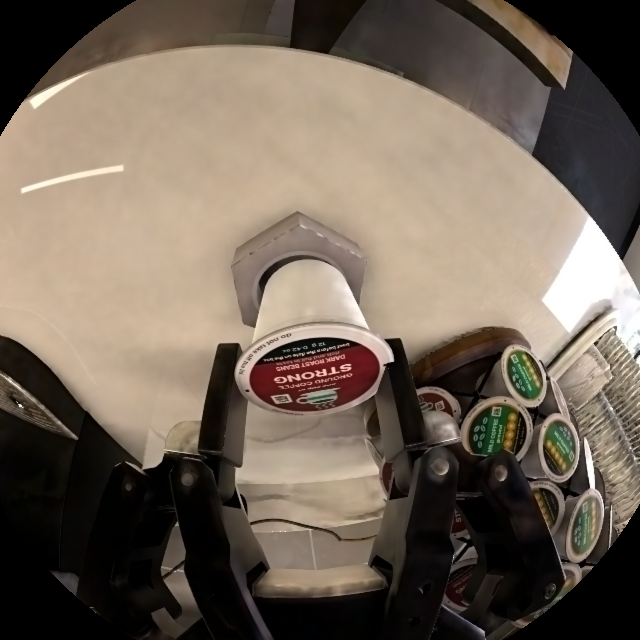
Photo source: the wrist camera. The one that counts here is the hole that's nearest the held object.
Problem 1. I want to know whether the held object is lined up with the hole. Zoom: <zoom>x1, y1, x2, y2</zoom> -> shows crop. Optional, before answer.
<zoom>170, 180, 380, 390</zoom>
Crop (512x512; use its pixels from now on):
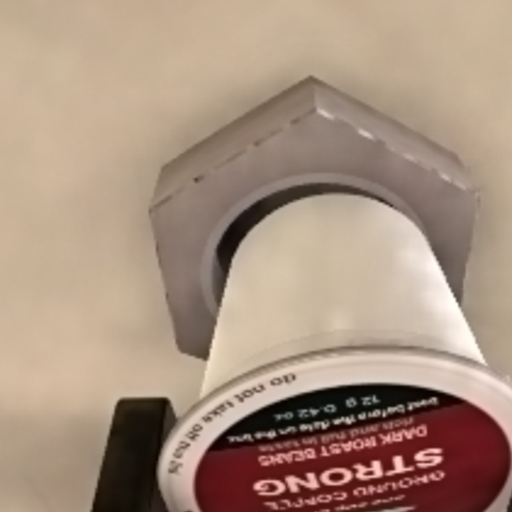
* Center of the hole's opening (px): [317, 278]
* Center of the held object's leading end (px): [331, 278]
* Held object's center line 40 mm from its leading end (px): [353, 464]
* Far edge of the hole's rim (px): [328, 355]
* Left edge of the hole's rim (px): [211, 293]
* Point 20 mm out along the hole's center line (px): [326, 353]
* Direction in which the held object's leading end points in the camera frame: [-0.11, -0.68, 0.72]
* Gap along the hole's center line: 3.3 mm
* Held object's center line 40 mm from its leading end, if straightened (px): [359, 461]
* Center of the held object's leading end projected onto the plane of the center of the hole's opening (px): [329, 267]
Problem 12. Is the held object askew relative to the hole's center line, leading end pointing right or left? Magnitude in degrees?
Right, 1.2°
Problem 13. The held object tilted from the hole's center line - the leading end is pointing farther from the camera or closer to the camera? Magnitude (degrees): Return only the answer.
Closer, 0.7°
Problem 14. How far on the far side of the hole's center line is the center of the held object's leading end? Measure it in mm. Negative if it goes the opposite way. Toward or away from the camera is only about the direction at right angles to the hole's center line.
-2.0
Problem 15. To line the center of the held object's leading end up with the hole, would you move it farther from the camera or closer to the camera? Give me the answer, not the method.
Farther
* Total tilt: 1.3°
